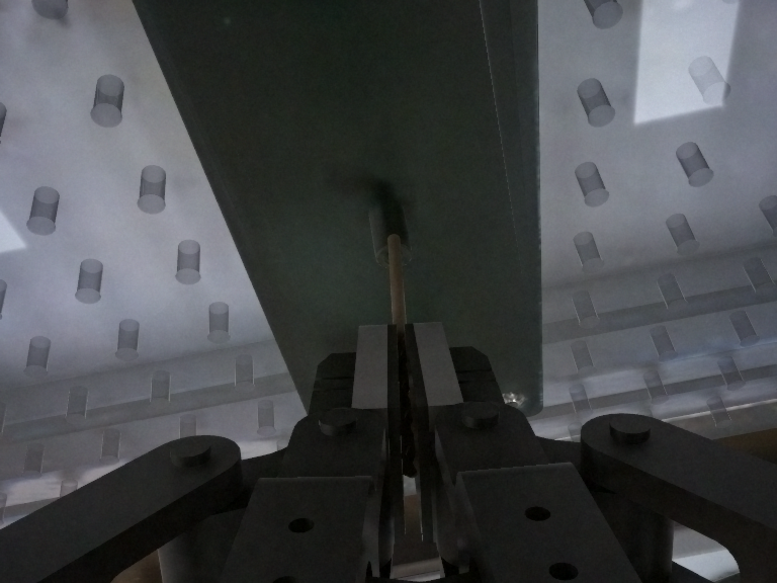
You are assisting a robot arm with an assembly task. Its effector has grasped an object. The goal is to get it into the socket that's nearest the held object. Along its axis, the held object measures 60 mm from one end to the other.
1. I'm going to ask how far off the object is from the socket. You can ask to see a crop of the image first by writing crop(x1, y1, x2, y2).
crop(300, 170, 500, 370)
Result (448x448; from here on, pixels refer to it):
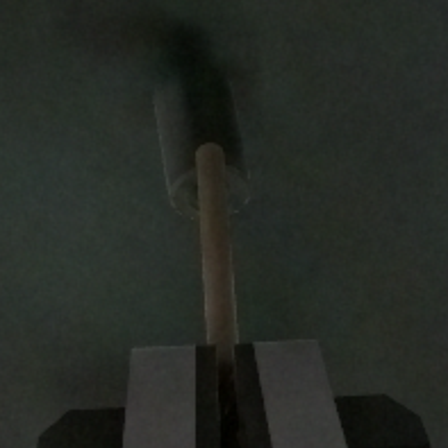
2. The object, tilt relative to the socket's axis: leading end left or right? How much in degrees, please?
4 degrees right
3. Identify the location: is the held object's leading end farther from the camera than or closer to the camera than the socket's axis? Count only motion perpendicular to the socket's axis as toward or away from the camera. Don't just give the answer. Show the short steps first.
Leading end at [209, 152], socket at [211, 196]
Gap along the axis ≈ 2.8 mm
Pushed straight in, it lands at [205, 130]
Its miss has a component of 65.5 px closer to the camera
Scale that way ≈ 7.22 px/mm
Offset = 65.5 / 7.22 = 9.1 mm
Answer: closer
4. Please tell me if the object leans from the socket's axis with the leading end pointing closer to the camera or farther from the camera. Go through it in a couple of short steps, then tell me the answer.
If it were straight, the object would be seen about 47° from end-on
It's seen about 37° from end-on
Its back end leans 47 - 37 = 10° closer to the camera, so its leading end points farther from the camera
Answer: farther
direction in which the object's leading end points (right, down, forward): [-0.04, -0.65, 0.76]
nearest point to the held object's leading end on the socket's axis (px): [214, 217]
